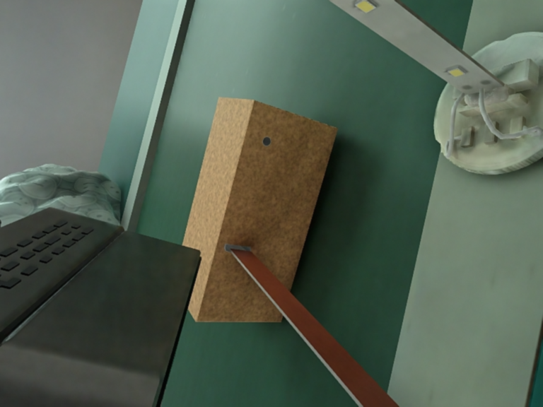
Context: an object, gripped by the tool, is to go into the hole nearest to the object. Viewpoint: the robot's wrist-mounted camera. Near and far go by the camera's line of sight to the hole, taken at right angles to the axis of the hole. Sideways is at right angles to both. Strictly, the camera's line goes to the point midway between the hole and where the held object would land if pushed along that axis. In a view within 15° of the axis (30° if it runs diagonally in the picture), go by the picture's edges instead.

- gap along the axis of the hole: 1.0 mm
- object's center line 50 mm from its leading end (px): [294, 313]
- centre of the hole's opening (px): [237, 249]
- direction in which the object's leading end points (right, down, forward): [-0.41, -0.29, 0.86]
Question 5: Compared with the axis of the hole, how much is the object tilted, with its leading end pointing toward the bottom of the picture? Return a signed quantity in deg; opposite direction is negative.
-4
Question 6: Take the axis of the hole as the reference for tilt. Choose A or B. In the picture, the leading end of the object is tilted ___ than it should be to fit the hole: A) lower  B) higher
B
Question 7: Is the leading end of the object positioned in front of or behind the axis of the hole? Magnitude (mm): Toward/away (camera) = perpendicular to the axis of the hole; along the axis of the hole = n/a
behind, 0.6 mm
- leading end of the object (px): [240, 250]
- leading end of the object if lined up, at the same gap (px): [238, 250]
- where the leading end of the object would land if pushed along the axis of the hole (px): [239, 249]
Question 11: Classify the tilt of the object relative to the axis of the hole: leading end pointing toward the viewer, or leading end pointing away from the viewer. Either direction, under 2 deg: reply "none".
none
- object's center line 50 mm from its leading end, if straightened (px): [303, 306]
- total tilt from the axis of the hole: 4 deg
